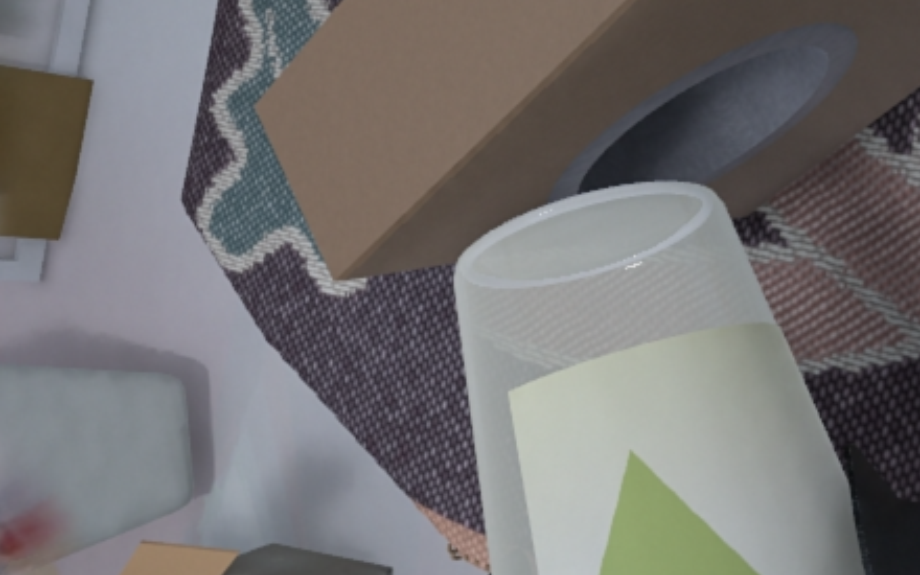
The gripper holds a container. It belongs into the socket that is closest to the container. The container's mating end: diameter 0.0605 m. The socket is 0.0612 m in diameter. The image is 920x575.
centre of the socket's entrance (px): (705, 134)
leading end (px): (583, 232)
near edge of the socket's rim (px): (690, 86)
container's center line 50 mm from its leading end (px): (656, 478)
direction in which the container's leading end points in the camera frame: [-0.30, -0.89, 0.34]
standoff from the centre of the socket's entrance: 7.9 mm
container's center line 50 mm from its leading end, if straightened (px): (705, 456)
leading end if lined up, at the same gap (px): (723, 165)
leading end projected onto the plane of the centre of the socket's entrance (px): (565, 199)

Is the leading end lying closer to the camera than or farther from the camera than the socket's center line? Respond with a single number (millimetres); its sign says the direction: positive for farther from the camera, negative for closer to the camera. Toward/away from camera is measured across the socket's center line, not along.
-8.8

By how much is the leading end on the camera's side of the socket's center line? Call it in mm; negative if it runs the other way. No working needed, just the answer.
8.8

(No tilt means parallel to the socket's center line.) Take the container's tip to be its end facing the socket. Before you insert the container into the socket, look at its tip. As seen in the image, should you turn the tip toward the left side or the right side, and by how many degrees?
The left side, 11.1 degrees

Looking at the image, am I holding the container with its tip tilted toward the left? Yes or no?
No

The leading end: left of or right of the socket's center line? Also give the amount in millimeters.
left, 32.1 mm

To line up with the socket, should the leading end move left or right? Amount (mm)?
right, 32.1 mm

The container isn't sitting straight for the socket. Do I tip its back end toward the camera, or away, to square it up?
Away

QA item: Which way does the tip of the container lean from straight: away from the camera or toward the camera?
The tip leans 3.0° away from the camera.
